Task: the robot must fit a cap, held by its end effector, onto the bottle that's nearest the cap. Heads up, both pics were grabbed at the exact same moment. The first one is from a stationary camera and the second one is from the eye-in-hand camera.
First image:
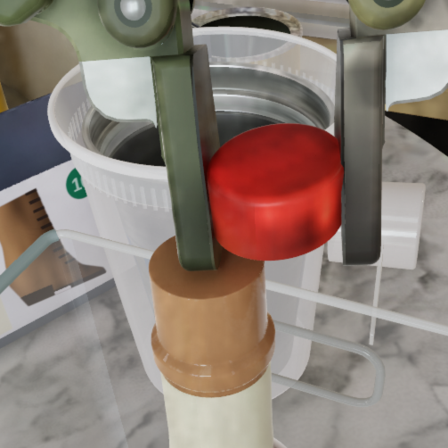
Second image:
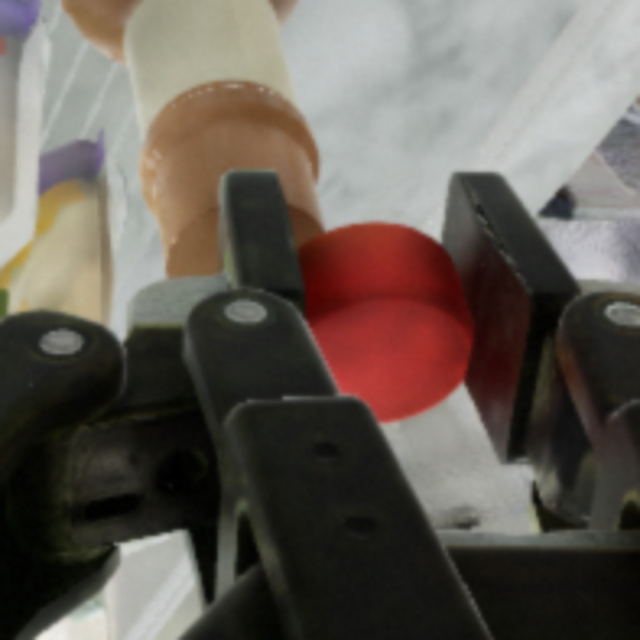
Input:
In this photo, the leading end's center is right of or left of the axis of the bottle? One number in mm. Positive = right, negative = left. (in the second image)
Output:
14
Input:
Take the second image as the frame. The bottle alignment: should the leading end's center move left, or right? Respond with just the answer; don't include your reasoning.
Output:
Left
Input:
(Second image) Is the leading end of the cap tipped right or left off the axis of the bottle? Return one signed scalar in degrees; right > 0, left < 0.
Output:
4.0
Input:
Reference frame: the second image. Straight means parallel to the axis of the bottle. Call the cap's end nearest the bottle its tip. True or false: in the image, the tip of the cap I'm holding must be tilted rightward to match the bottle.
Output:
False
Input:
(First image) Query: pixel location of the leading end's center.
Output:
(277, 217)
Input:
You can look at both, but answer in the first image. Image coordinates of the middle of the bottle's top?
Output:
(205, 260)
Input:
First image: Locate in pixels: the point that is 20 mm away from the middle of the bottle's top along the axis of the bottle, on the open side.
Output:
(195, 167)
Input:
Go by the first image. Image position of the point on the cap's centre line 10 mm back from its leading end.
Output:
(273, 169)
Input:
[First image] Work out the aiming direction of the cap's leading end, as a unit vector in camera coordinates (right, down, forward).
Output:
[0.12, 0.66, 0.74]
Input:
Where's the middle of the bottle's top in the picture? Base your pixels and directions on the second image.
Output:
(247, 263)
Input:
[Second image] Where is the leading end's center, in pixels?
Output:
(362, 293)
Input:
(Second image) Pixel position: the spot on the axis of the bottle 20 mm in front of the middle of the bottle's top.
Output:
(267, 373)
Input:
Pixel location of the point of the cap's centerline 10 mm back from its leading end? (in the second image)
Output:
(371, 350)
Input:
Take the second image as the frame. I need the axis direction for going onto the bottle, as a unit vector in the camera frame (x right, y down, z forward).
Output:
[-0.06, -0.67, 0.74]
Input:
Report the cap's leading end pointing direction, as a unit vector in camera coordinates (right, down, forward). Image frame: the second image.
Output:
[0.01, -0.68, 0.73]
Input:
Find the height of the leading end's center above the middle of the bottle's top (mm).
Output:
8 mm
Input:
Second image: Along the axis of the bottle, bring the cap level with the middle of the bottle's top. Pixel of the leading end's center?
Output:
(350, 250)
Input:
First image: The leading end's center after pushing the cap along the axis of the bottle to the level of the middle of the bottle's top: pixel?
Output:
(278, 254)
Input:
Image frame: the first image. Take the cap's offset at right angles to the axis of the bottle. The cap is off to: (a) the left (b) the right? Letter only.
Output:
b
